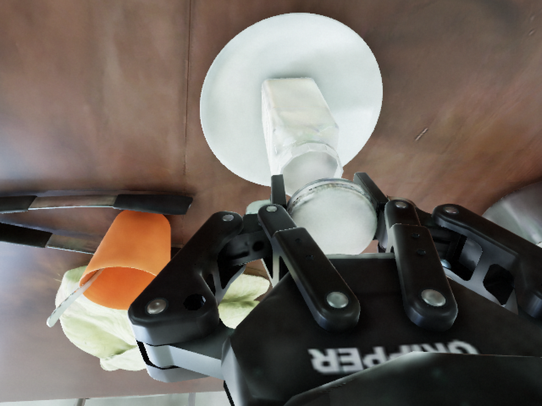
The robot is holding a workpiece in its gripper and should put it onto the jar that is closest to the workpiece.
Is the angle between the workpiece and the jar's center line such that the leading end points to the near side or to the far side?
Far side
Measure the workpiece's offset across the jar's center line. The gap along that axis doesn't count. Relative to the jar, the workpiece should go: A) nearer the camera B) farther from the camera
B
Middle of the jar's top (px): (310, 176)
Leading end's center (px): (327, 218)
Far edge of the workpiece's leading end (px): (338, 252)
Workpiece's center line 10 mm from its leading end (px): (331, 229)
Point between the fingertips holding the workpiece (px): (316, 186)
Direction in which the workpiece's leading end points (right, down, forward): [-0.01, -0.48, 0.88]
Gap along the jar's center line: 37 mm
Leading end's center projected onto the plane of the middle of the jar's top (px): (312, 172)
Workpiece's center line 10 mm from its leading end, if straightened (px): (333, 233)
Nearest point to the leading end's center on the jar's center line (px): (325, 223)
